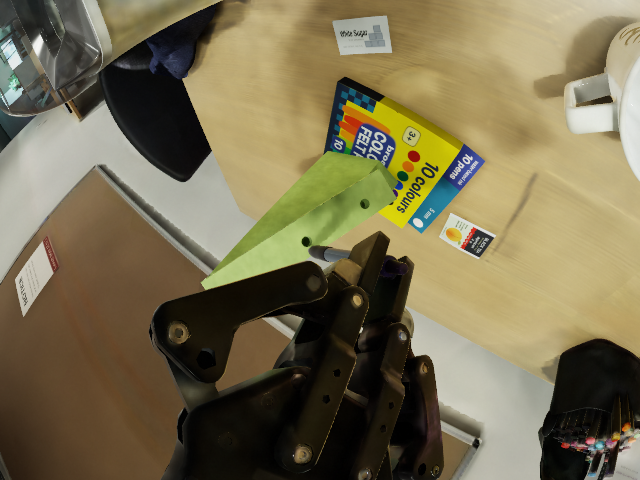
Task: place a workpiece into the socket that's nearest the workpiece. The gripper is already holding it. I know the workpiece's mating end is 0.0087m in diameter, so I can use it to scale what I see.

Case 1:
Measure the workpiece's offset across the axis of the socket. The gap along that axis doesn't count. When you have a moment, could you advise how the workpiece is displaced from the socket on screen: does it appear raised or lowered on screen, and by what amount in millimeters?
Lowered, 7.8 mm

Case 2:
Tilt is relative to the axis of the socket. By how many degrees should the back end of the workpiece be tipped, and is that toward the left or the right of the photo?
6°, toward the left.

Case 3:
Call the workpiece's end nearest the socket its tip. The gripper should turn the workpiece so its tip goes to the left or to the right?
So the tip goes to the right.

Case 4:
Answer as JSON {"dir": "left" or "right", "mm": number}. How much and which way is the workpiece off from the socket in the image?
{"dir": "right", "mm": 2.2}

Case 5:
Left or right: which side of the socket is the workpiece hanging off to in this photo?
right
